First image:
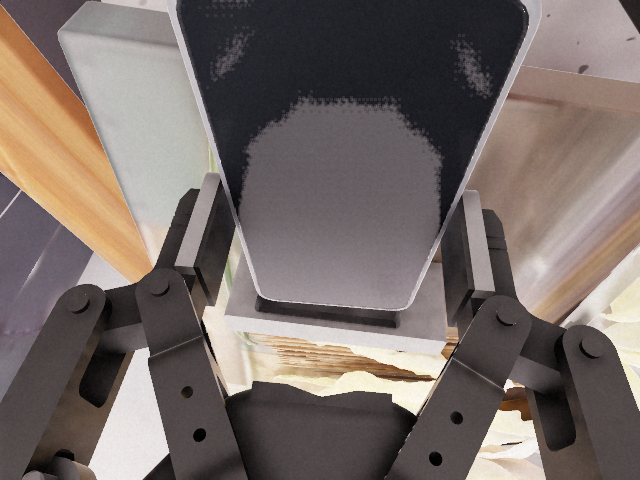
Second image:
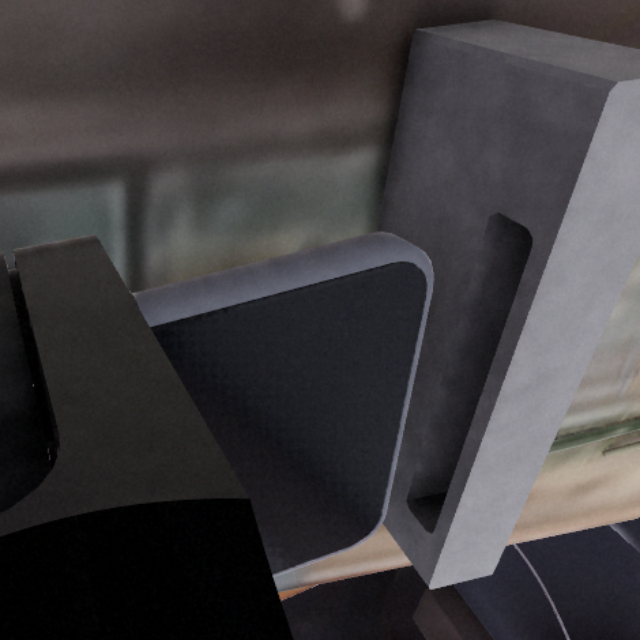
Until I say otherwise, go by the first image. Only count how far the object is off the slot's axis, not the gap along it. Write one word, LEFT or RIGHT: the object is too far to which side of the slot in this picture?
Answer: RIGHT

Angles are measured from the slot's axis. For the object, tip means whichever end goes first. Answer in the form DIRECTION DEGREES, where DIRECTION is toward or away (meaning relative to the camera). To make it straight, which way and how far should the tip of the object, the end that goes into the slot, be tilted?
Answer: toward 6

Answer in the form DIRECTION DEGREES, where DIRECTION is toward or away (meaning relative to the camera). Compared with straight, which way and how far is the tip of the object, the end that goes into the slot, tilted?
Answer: away 6

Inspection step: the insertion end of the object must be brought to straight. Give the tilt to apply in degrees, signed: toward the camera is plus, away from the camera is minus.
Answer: 6°
